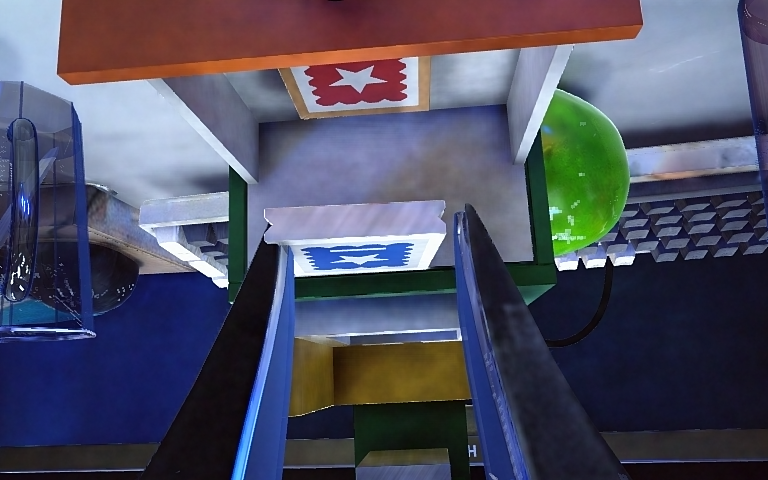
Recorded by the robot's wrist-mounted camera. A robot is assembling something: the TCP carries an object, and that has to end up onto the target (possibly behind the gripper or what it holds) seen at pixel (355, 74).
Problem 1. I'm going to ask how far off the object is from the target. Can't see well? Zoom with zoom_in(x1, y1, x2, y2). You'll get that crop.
zoom_in(180, 0, 590, 410)
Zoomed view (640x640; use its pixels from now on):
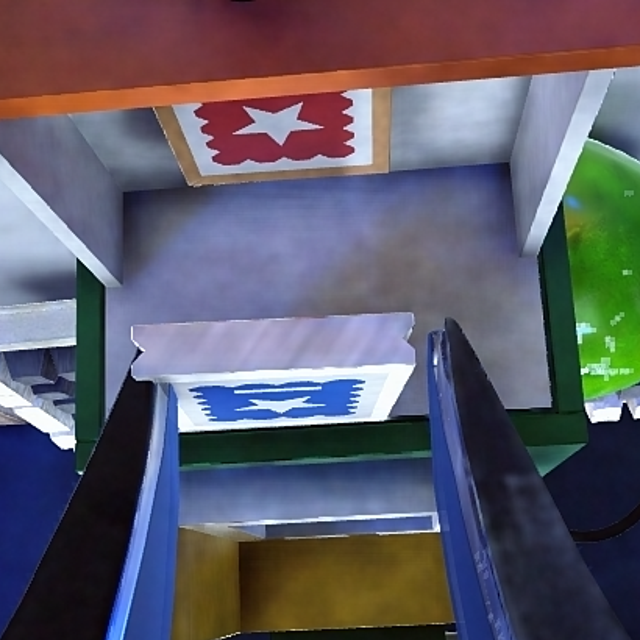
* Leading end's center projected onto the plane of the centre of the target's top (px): (269, 133)
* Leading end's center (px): (277, 357)
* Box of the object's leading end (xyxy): [130, 311, 413, 391]
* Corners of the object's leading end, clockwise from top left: (130, 324), (413, 311), (383, 381), (178, 391)

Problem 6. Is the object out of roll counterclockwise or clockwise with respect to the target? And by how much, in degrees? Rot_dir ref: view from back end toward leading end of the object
Clockwise, 3°
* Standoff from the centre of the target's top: 32 mm
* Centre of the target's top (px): (273, 116)

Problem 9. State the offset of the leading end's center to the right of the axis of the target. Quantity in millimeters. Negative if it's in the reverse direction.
-1

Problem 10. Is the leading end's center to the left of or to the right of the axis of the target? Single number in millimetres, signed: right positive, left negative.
-1
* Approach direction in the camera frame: [-0.05, -0.98, 0.22]
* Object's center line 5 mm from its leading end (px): (279, 395)
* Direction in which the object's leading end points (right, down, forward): [-0.05, -0.98, 0.20]

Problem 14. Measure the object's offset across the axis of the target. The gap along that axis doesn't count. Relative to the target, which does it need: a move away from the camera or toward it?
toward

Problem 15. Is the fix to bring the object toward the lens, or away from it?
Toward the lens, 5 mm.
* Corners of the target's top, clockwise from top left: (118, 38), (395, 20), (386, 174), (184, 186)

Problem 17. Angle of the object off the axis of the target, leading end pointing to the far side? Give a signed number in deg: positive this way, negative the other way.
-1

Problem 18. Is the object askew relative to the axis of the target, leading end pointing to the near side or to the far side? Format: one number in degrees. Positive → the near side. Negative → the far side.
1
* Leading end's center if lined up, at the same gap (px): (282, 348)
